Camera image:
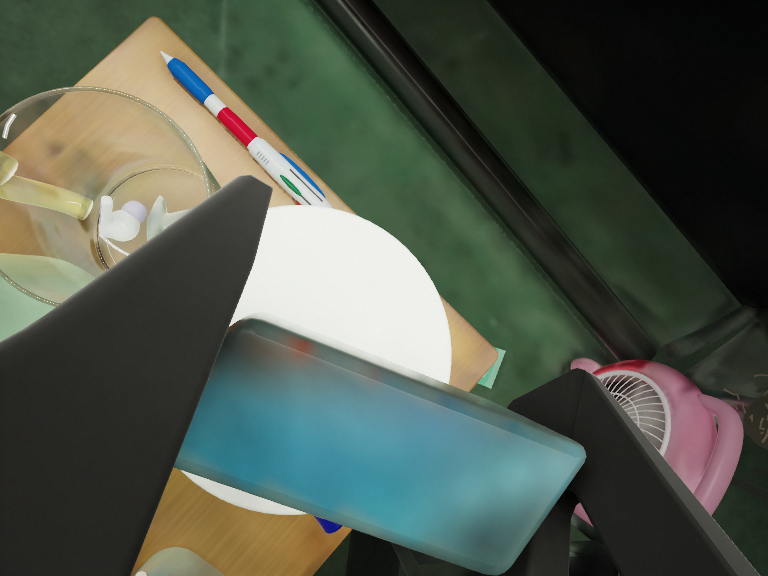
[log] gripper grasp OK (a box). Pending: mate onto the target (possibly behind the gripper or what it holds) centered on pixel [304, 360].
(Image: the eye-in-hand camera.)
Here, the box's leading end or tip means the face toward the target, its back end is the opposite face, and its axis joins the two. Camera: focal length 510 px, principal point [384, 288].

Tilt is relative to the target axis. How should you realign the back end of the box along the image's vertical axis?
Tilt it down
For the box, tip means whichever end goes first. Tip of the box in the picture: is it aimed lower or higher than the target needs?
lower
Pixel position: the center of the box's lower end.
[344, 401]
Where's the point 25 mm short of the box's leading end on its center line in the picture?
[375, 449]
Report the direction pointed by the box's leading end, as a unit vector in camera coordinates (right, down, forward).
[-0.20, 0.02, 0.98]
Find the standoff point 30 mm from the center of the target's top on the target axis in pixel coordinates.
[314, 386]
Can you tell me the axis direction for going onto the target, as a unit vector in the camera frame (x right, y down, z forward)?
[-0.21, -0.01, 0.98]
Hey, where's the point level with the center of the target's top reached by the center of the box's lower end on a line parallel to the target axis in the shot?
[321, 361]
